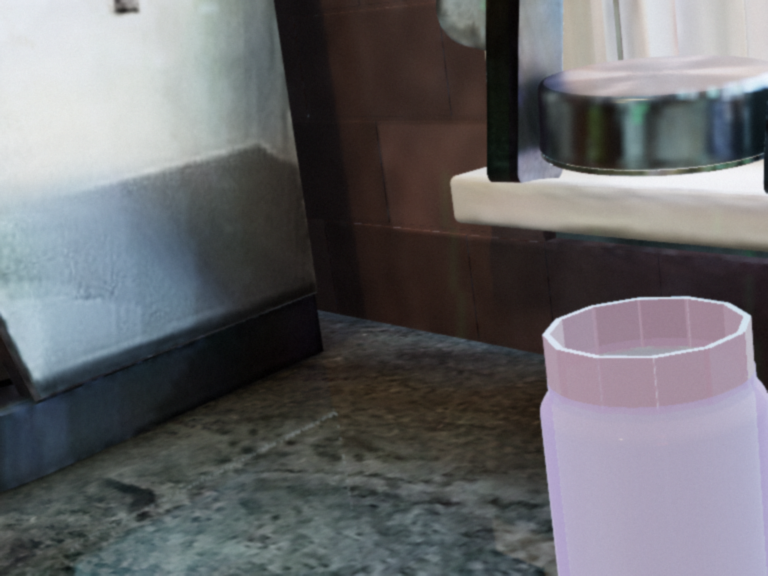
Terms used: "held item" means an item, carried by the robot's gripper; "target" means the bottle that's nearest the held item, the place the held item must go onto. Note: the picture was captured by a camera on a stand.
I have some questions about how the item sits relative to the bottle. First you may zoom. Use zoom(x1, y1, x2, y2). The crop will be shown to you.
zoom(298, 20, 768, 490)
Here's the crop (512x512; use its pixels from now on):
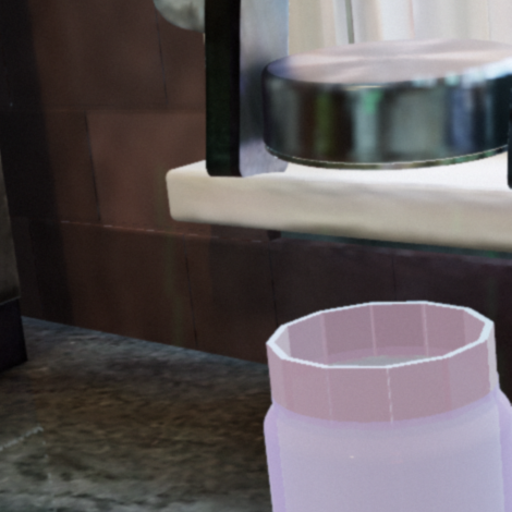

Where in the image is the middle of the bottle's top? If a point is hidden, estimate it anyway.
(378, 332)

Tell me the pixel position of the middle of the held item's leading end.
(394, 139)

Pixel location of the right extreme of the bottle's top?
(493, 324)

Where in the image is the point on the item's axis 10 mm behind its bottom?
(393, 81)

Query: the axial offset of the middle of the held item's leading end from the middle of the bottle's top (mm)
32 mm

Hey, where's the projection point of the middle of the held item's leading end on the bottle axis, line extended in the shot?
(362, 150)

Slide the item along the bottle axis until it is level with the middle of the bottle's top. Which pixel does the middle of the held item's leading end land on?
(408, 317)

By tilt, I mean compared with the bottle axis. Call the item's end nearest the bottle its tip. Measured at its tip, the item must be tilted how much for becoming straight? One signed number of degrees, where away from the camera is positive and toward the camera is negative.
-3.6°

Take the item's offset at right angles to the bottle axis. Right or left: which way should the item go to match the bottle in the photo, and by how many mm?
Left, 5 mm

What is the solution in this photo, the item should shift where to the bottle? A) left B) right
A

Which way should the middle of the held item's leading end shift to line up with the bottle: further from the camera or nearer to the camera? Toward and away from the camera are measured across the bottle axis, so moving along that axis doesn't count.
nearer

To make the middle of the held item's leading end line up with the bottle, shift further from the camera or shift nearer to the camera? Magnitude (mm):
nearer, 8 mm
